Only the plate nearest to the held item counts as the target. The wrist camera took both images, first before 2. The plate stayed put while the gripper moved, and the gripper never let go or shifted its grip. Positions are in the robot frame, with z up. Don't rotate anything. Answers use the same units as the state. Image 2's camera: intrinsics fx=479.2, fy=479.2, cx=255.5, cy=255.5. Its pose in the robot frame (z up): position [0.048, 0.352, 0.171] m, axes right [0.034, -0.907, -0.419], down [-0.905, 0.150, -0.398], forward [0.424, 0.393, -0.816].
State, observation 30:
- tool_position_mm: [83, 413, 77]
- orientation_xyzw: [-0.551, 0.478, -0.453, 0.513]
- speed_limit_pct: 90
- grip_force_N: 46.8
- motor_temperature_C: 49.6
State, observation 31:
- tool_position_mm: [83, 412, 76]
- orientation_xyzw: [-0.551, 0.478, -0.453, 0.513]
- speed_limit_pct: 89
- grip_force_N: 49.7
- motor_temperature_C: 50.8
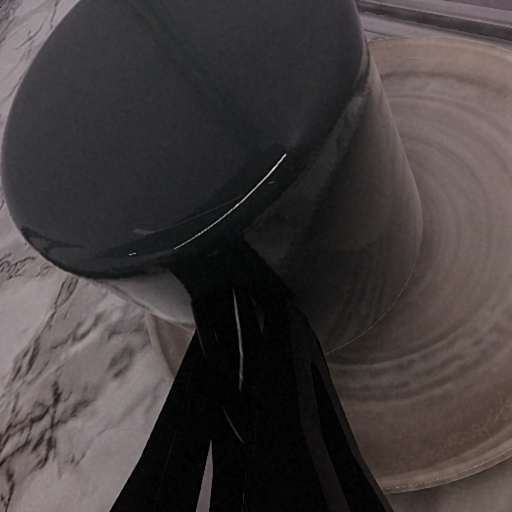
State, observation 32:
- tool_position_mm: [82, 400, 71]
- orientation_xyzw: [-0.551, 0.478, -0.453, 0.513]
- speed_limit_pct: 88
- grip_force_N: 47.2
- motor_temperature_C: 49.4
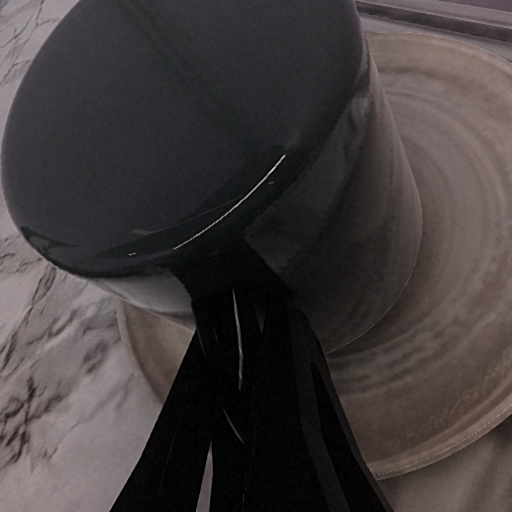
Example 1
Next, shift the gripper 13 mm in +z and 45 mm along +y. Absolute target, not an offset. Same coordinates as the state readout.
[82, 445, 84]
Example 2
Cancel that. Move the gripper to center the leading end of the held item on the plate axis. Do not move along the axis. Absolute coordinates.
[90, 393, 71]
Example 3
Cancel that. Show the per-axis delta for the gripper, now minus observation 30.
[-1, -13, -6]
